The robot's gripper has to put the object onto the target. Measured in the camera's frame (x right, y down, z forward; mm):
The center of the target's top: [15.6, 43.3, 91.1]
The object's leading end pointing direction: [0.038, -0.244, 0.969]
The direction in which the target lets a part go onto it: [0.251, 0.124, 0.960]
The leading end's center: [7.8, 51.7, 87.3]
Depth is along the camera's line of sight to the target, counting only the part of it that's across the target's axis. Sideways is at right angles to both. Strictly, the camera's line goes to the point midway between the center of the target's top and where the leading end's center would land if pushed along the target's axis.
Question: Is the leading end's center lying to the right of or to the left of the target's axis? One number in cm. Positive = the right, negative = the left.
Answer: -0.36
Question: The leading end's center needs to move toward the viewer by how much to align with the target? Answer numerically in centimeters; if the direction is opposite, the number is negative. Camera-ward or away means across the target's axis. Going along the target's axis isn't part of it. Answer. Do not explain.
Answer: 1.05
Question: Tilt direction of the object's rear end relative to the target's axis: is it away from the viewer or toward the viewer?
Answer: Away
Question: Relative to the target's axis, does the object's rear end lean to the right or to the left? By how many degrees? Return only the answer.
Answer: Right, 18°
